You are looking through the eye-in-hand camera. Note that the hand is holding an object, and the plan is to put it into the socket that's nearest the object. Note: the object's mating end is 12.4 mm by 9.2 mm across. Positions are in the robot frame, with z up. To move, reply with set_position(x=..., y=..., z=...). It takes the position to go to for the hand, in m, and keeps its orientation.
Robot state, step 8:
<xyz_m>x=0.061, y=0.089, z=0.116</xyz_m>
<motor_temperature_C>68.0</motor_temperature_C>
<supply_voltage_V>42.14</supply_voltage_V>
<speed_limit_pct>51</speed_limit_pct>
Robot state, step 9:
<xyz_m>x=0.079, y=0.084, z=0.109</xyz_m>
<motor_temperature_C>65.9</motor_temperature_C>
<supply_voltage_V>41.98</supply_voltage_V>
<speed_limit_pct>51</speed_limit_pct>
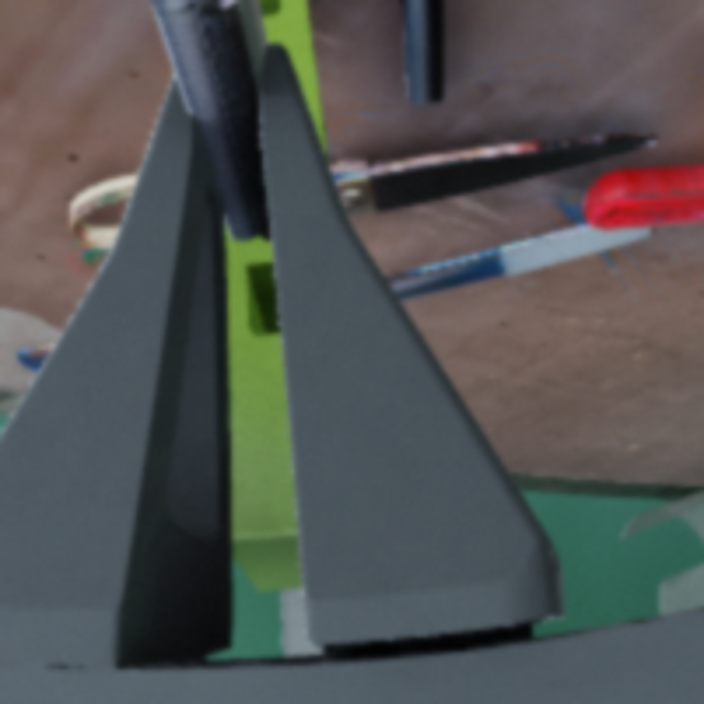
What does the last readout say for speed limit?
51%
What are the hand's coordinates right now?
x=0.079, y=0.084, z=0.109
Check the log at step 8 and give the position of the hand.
x=0.061, y=0.089, z=0.116
